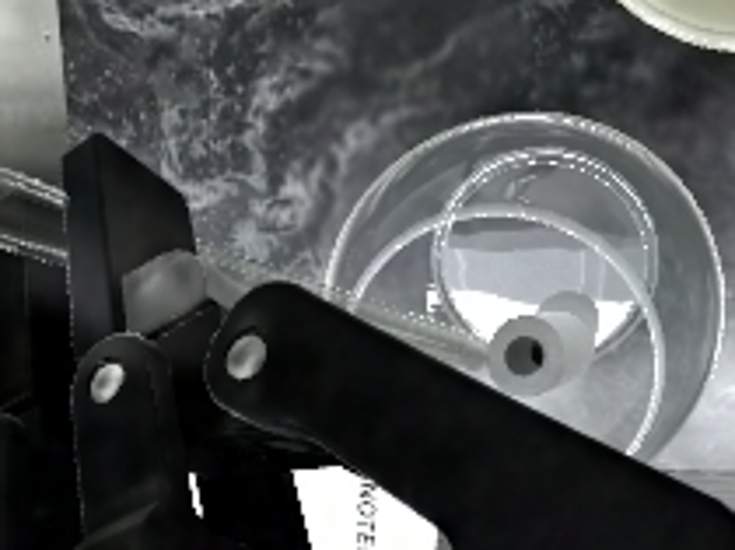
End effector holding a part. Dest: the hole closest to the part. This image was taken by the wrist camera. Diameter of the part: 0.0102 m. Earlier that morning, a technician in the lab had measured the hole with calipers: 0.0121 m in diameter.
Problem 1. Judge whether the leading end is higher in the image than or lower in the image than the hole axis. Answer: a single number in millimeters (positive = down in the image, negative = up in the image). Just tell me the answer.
-3.4
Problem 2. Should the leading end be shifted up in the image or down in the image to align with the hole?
Down
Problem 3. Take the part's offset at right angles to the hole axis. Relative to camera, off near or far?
Far
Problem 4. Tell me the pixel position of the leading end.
(474, 353)
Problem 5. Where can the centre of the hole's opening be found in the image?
(524, 356)
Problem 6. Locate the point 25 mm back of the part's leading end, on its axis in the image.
(444, 345)
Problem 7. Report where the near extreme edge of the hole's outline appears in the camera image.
(543, 352)
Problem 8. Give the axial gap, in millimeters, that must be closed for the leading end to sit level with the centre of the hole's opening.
Hard to tell from this far: about 14 to 47 mm. A closer look would settle it.
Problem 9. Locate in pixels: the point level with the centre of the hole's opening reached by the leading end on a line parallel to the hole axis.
(495, 350)
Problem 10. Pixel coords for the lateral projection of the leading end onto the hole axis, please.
(505, 360)
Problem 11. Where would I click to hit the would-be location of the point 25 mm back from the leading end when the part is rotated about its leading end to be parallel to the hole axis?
(443, 358)
